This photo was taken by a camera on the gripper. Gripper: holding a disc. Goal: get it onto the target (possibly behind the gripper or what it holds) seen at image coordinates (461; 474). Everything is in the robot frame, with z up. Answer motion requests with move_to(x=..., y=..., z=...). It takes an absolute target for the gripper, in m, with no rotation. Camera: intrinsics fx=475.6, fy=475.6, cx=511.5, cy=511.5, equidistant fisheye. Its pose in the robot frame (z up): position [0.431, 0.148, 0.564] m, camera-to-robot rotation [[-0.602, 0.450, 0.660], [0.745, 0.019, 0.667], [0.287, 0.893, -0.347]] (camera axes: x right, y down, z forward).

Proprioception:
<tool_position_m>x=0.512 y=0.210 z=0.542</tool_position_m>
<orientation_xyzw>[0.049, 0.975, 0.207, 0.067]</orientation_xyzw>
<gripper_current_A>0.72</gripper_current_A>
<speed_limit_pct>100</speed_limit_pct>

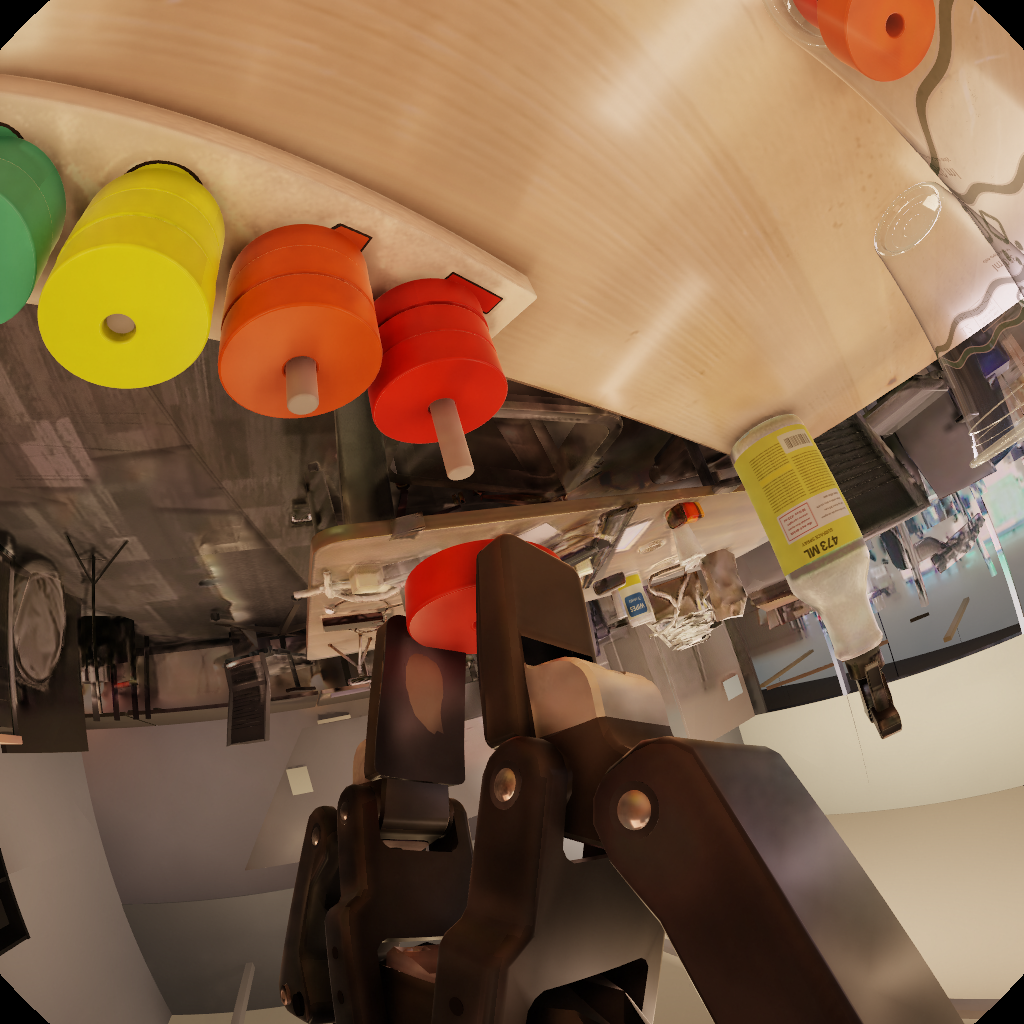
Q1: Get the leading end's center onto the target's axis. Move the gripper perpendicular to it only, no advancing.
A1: move_to(x=0.509, y=0.210, z=0.542)
